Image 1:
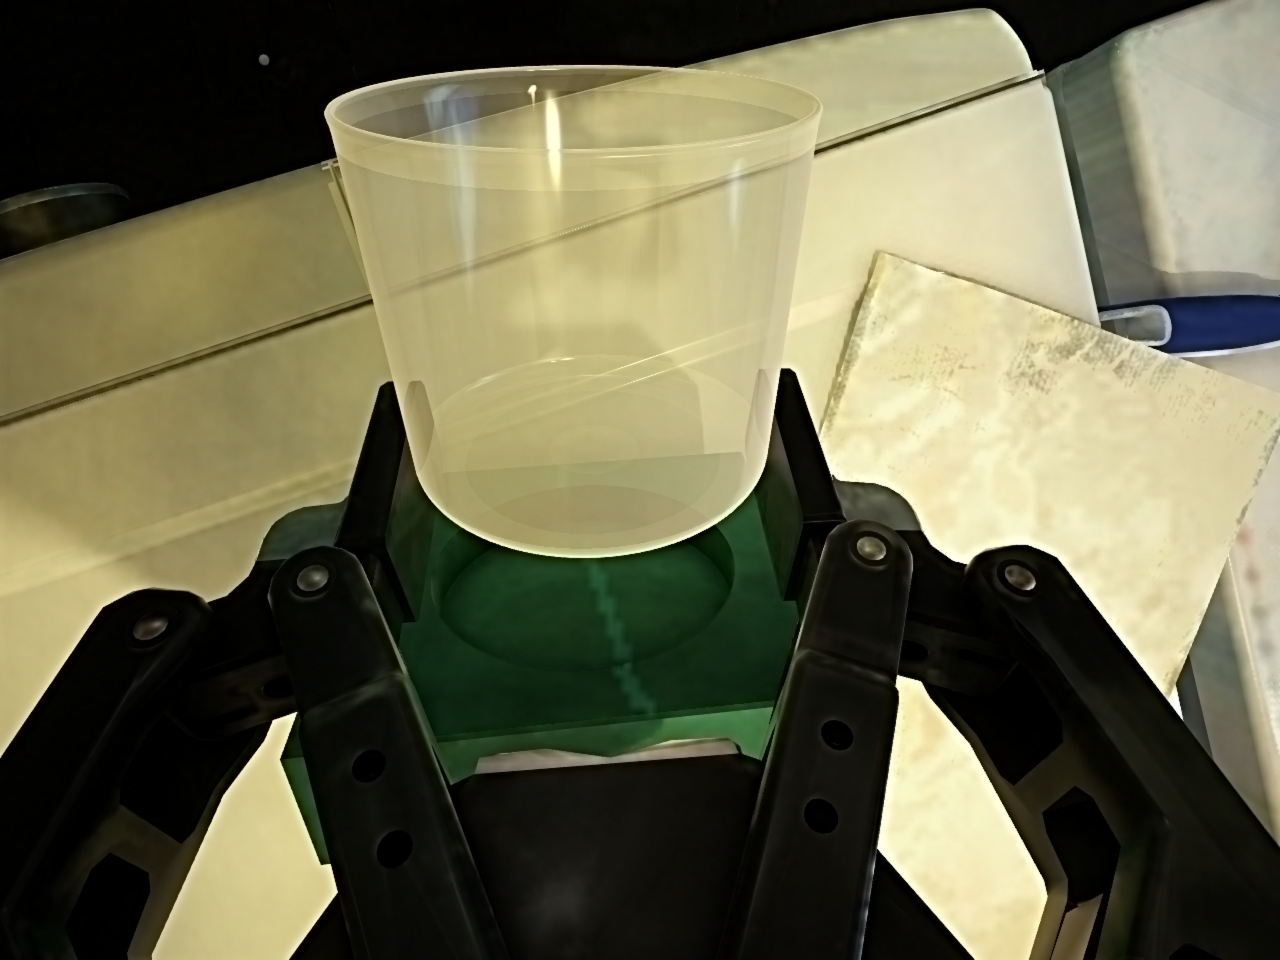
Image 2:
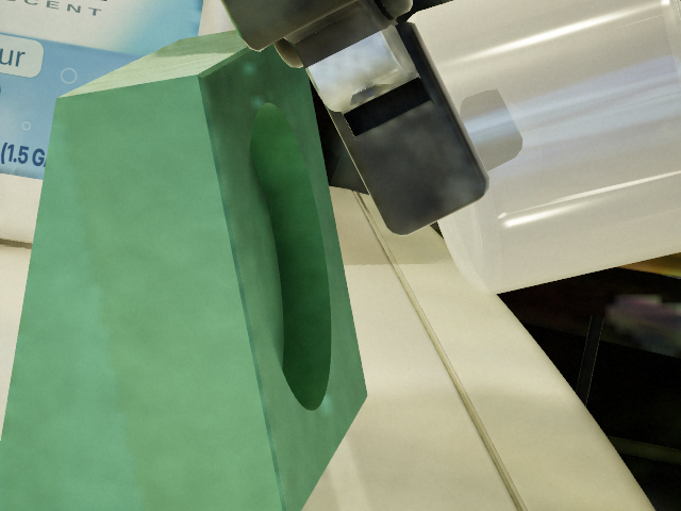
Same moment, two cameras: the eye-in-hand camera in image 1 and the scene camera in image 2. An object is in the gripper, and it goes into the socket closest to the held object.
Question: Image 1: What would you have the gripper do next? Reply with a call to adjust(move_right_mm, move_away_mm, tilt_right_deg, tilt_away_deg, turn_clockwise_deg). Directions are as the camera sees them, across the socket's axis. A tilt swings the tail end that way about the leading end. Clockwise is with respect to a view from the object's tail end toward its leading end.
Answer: adjust(-3.1, 16.8, 0, 6, 0)
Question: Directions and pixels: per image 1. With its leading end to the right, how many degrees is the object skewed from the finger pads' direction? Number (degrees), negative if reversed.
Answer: 0
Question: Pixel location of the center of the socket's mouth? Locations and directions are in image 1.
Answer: x=584, y=561
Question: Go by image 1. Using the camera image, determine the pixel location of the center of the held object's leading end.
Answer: x=593, y=452
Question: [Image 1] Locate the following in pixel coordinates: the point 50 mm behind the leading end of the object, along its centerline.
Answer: x=580, y=157
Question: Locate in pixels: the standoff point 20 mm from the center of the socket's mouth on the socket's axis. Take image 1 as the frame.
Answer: x=579, y=484
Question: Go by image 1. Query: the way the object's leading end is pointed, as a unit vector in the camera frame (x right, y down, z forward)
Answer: [0.00, 0.81, 0.59]
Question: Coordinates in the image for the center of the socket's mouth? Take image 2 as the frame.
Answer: x=292, y=256
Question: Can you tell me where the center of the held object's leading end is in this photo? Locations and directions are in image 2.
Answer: x=441, y=157
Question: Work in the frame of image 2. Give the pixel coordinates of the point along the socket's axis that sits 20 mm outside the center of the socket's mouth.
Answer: x=381, y=243
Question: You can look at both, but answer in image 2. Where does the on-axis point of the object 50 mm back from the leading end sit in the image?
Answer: x=672, y=95
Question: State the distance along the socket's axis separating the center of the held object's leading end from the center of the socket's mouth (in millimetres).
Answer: 36.4 mm
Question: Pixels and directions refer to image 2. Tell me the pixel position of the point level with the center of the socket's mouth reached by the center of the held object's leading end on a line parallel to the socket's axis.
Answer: x=275, y=183
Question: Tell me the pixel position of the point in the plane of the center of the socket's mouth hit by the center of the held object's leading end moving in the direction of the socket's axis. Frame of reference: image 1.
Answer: x=601, y=608
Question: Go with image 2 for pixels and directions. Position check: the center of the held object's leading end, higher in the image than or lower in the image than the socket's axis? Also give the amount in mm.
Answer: Higher, 16.2 mm
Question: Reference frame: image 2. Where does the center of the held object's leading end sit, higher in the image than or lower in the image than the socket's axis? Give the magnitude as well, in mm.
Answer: Higher, 16.2 mm
